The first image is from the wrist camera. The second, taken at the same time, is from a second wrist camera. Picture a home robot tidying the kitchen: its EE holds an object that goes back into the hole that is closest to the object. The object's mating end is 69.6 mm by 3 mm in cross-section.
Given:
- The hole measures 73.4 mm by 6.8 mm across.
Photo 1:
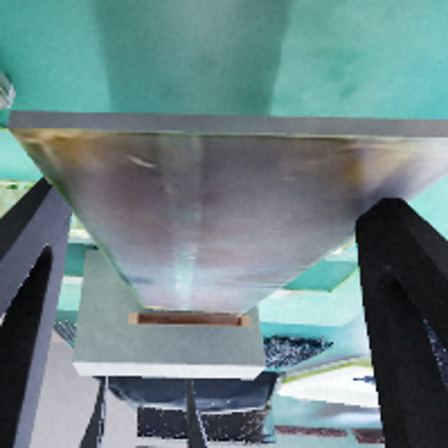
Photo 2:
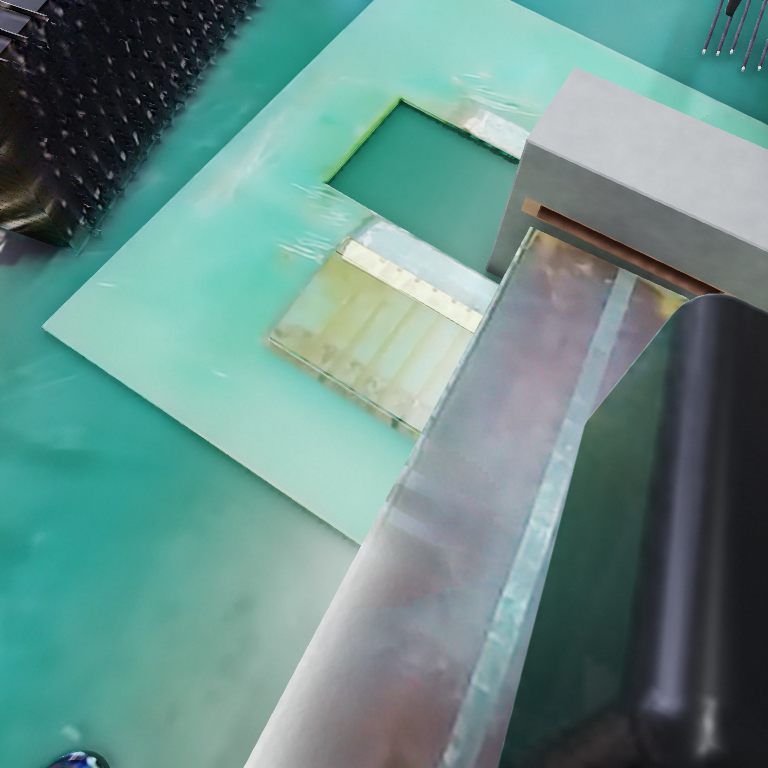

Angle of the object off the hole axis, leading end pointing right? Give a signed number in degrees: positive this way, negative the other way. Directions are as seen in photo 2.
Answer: -5

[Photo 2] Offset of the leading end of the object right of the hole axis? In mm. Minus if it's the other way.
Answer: -2.4

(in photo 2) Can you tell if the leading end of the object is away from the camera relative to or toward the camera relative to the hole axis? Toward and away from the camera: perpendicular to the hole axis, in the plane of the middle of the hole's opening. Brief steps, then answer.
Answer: Photo 2: leading end at [612, 266], hole at [626, 253]
Photo 1: leading end at [192, 308], hole at [189, 319]
Let g be the gap along the axis, d the offset away from photo 2's camera, and s the offset to the right in photo 2
s ≈ -2.4 mm
In photo 2 it looks 6.5 mm out along the axis: 0.75 g + 0.66 d = 6.5
In photo 1 it looks 7.4 mm out along the axis: 0.29 g + 0.89 d - 0.35 s = 7.4
Solving: g = 3.1 mm, d = 6.4 mm
Answer: Away

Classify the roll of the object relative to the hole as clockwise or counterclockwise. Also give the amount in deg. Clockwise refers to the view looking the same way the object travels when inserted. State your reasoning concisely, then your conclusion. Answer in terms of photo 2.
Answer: Across its leading end, its midline runs from [529, 227] to [697, 306]
Matched to the hole, that would run from [528, 230] to [699, 303]
So it's rolled about 3° clockwise
Answer: Clockwise, 3°

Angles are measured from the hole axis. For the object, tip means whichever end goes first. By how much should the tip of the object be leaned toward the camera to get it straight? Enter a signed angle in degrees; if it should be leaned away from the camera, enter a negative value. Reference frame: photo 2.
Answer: 11°

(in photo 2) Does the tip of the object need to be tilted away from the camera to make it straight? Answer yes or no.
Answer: no
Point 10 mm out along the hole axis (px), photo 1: [190, 315]
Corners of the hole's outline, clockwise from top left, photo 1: [137, 313], [241, 315], [242, 325], [137, 323]
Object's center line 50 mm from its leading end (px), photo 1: [194, 300]
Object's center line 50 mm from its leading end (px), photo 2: [577, 355]
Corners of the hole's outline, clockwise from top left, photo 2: [540, 205], [724, 292], [715, 302], [536, 216]
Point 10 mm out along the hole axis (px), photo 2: [616, 272]
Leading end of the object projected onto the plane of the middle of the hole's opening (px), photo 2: [615, 260]
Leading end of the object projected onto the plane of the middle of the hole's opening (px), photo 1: [192, 310]
